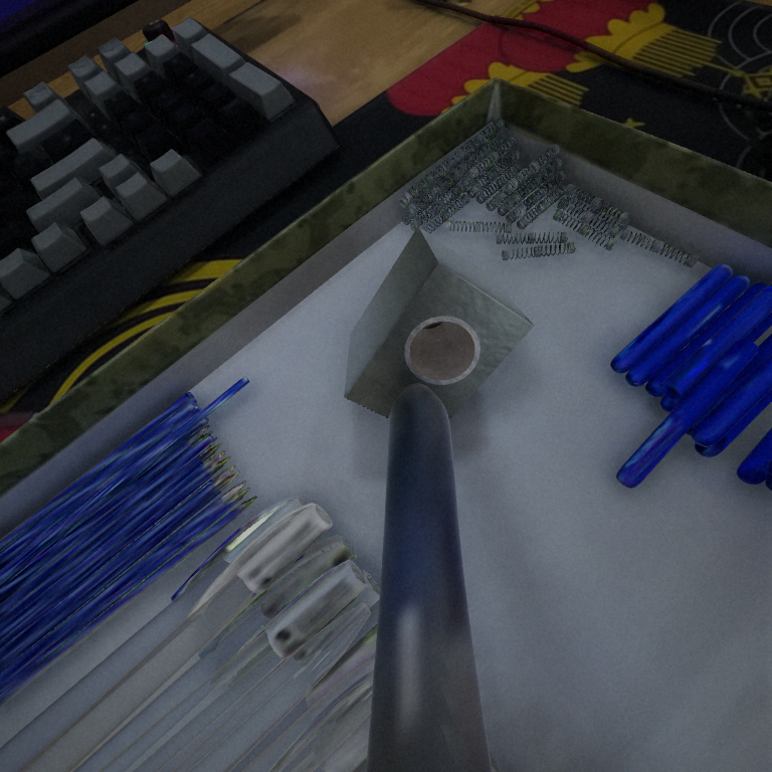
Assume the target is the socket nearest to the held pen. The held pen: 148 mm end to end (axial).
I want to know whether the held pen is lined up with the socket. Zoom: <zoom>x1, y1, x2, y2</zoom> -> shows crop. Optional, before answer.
<zoom>260, 260, 570, 570</zoom>
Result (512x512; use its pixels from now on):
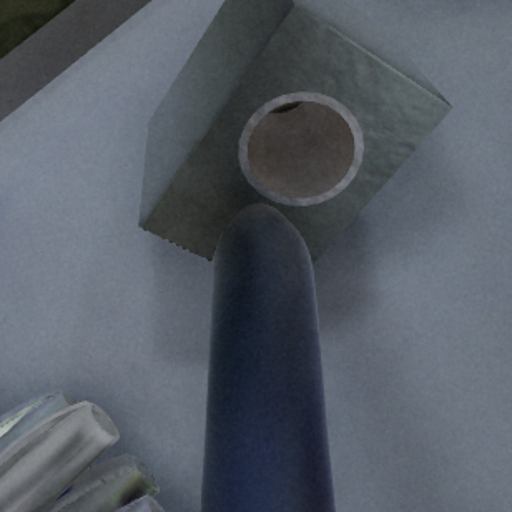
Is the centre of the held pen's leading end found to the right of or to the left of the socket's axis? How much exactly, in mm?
left, 8.3 mm
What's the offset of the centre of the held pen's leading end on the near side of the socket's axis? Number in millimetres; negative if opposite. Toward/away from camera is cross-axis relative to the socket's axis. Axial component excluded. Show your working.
Leading end at x=260, y=220, socket at x=301, y=152
Gap along the axis ≈ 3.3 mm
Pushed straight in, it lands at x=258, y=208
Its miss has a component of 43.2 px to the far side
Scale that way ≈ 5.69 px/mm
Offset = 43.2 / 5.69 = 7.6 mm
Answer: -7.6
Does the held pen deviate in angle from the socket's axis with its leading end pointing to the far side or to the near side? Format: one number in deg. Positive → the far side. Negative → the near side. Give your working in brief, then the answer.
Leading end at x=260, y=220
30 mm back along its center line: x=265, y=368
If it were straight, that would be at x=289, y=374
The difference has a component of 10.5 px to the near side
At about 6.4 px/mm, that's 10.5 / 6.4 = 1.6 mm
Its tail end leans asin(1.6 / 30) = 3° that way, so its leading end points to the far side
Answer: 3
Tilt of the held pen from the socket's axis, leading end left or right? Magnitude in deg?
right, 4°
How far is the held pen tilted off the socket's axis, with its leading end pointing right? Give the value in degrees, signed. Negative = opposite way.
4
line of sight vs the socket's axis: 30°
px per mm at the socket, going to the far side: 6.0
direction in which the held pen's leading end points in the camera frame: [0.05, -0.52, 0.85]
